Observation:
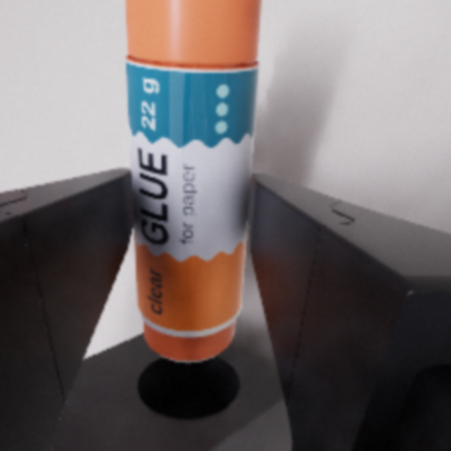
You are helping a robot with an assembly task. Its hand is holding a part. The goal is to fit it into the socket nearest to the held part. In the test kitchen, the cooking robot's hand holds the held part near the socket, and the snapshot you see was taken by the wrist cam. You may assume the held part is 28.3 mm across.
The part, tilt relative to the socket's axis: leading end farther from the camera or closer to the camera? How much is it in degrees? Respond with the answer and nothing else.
8 degrees farther
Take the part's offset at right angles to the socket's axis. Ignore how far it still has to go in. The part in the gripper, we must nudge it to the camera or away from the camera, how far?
To the camera, 2.0 mm.
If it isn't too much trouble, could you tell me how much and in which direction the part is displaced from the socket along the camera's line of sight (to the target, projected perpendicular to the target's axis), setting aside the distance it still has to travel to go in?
2.0 mm away from the camera
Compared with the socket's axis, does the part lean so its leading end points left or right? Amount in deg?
0 degrees
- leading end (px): (189, 334)
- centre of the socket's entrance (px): (189, 382)
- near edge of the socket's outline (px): (188, 419)
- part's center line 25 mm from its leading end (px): (190, 259)
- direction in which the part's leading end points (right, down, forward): [-0.05, 0.90, 0.43]
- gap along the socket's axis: 14.4 mm
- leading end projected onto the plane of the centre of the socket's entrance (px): (188, 377)
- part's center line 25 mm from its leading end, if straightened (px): (191, 253)
